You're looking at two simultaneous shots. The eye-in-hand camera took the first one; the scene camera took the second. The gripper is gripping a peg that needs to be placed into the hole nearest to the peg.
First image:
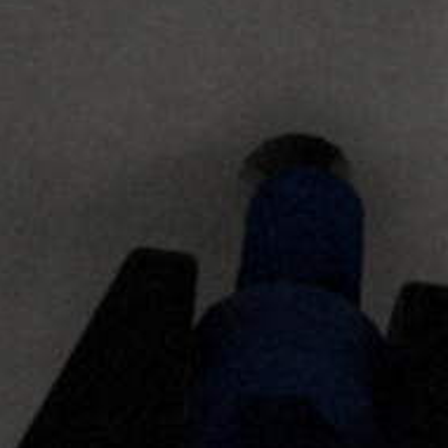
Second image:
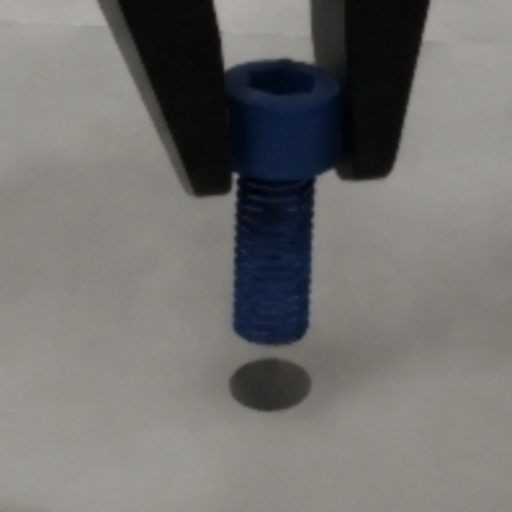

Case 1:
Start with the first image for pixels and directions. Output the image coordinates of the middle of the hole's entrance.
(297, 191)

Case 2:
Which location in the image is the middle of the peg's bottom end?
(305, 214)

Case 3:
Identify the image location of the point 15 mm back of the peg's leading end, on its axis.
(294, 322)

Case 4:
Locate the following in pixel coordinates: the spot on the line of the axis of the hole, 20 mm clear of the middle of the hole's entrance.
(307, 303)

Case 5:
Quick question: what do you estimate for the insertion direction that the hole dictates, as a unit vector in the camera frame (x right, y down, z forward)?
[0.03, -0.34, 0.94]

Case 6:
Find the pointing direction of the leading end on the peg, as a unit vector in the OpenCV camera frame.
[0.12, -0.42, 0.90]

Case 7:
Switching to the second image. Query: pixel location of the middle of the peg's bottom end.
(270, 329)

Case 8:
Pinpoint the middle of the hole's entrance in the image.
(270, 383)

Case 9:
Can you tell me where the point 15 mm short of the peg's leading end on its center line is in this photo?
(275, 203)

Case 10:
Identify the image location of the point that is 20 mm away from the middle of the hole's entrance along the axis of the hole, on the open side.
(265, 234)

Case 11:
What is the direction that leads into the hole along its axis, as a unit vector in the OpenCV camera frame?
[0.02, 0.85, 0.53]

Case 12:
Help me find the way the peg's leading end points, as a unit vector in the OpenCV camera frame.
[-0.03, 0.90, 0.43]

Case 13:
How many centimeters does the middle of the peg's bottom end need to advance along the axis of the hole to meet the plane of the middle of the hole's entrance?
0.9 cm

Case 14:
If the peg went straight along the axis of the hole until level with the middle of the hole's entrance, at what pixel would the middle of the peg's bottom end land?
(272, 394)

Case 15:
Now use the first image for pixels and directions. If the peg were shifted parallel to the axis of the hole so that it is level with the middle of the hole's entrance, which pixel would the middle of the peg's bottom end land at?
(301, 169)

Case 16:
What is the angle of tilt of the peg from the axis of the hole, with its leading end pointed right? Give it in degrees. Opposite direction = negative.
6

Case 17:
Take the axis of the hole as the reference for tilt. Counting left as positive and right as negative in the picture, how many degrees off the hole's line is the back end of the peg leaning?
6°

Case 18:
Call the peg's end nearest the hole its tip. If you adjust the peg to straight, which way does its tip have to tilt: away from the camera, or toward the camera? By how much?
Away from the camera, 5 degrees

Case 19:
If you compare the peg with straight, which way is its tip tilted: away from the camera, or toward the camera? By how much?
Toward the camera, 5 degrees

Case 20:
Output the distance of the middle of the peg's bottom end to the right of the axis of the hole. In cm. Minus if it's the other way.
0.0

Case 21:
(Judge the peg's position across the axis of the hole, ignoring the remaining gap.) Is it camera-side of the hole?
Yes.

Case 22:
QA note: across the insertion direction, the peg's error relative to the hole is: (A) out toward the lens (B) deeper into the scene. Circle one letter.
A
